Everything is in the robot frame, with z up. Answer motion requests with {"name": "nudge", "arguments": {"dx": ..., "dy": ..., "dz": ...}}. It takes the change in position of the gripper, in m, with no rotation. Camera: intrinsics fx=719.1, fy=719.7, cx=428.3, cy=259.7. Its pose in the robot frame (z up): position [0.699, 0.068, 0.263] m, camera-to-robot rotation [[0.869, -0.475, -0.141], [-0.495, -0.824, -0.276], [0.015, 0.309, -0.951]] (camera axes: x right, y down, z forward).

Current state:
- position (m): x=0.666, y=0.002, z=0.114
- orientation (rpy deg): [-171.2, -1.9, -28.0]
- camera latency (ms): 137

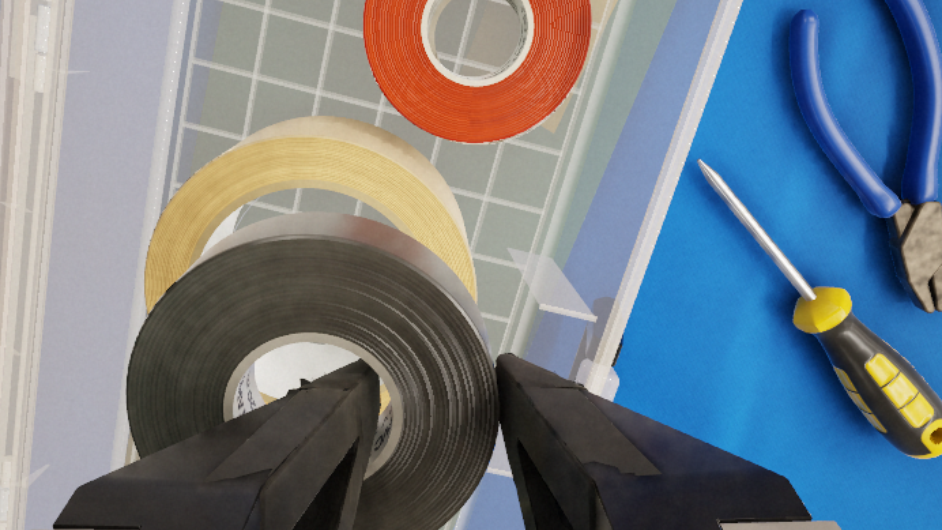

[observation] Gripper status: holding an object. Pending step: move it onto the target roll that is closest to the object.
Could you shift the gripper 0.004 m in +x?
{"name": "nudge", "arguments": {"dx": 0.004, "dy": 0.000, "dz": 0.000}}
